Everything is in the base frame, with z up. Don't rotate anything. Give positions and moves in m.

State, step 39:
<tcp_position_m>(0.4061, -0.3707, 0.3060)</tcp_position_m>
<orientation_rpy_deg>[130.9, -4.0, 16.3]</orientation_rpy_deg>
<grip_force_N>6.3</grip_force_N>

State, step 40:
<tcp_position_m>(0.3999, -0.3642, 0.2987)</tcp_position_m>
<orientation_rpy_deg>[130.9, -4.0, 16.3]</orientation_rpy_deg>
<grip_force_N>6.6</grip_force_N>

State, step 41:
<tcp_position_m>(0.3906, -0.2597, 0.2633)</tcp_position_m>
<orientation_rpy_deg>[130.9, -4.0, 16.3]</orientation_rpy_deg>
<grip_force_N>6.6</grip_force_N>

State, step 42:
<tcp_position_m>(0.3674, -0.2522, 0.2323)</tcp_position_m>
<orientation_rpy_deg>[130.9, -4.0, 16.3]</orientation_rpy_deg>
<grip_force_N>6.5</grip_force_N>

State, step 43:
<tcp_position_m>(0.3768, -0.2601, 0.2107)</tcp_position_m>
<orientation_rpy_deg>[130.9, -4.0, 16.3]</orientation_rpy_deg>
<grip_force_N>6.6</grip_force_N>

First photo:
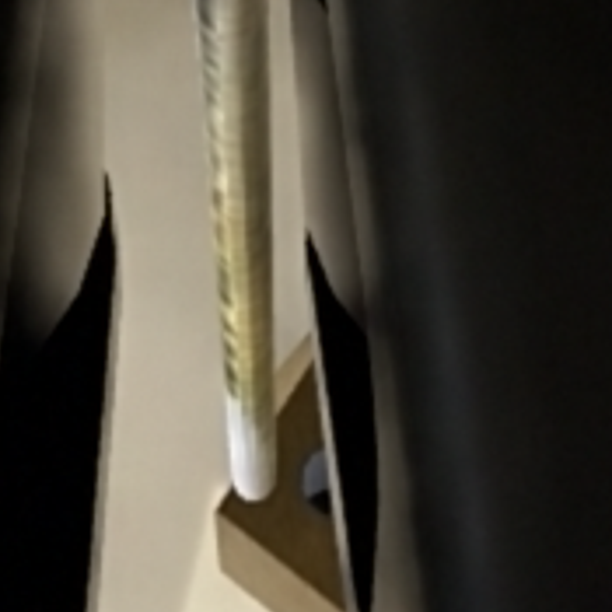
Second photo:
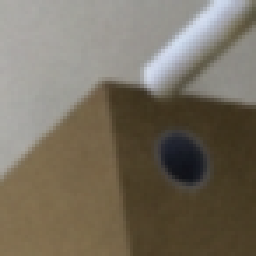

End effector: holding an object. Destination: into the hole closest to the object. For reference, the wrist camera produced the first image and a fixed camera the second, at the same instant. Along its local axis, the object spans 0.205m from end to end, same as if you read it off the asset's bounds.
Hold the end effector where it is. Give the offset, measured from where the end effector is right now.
(0.0000, 0.0000, 0.0000)
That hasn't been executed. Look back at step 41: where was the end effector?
(0.3906, -0.2597, 0.2633)
